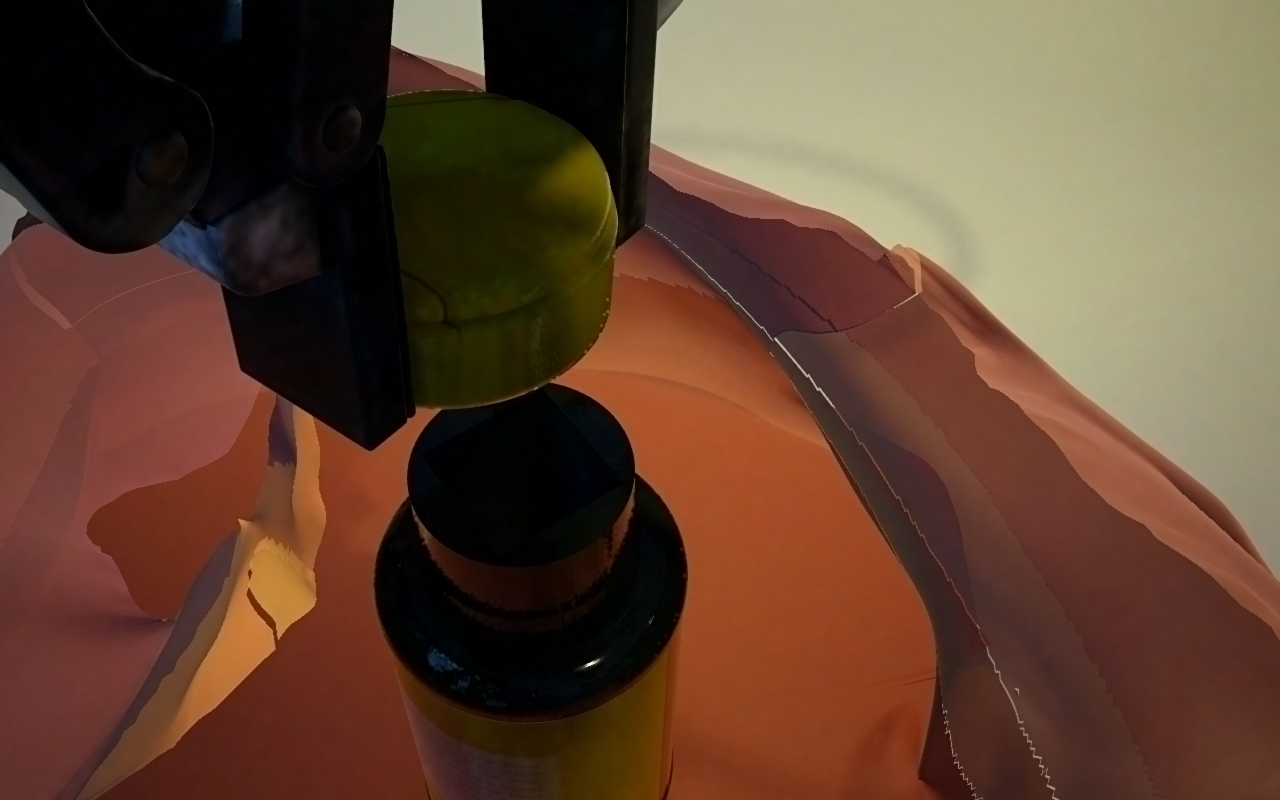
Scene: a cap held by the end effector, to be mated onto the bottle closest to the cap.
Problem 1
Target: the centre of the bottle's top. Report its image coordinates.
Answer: (521, 469)

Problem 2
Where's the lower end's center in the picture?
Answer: (451, 292)

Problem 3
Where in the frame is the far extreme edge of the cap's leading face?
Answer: (440, 193)

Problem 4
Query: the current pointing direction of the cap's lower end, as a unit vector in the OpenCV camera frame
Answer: [-0.04, 0.69, 0.73]

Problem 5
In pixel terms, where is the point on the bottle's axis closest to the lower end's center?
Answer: (505, 305)

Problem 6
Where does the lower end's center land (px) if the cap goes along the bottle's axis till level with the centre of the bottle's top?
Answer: (474, 456)

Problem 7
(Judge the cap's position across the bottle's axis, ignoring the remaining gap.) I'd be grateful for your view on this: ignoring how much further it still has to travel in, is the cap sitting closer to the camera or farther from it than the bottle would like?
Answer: farther

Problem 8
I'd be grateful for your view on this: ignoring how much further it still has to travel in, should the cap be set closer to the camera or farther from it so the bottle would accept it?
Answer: closer

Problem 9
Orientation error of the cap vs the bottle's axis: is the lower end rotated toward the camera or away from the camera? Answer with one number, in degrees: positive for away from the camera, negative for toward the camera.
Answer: -5

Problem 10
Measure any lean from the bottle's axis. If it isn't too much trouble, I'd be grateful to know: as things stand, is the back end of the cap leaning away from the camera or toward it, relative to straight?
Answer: Away
